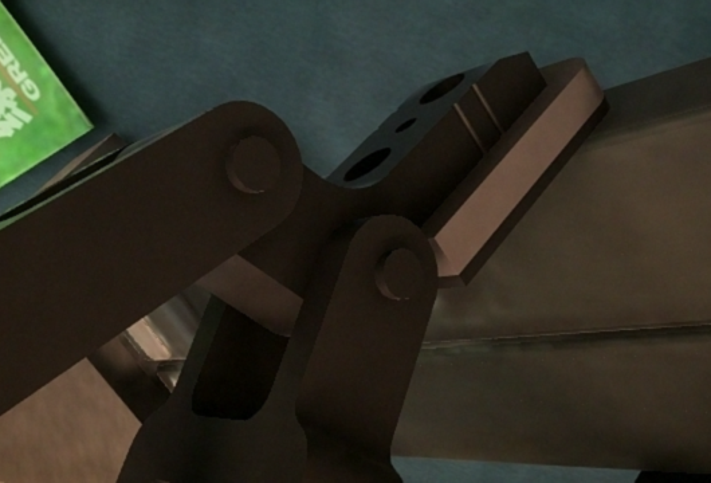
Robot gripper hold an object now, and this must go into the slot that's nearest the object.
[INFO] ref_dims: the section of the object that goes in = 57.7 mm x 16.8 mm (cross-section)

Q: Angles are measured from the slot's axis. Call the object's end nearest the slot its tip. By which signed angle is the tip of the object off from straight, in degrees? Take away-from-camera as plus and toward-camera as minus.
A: -3.6°

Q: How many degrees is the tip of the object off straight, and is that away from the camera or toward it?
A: 3.6°, toward the camera

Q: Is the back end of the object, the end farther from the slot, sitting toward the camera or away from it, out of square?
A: Away from it
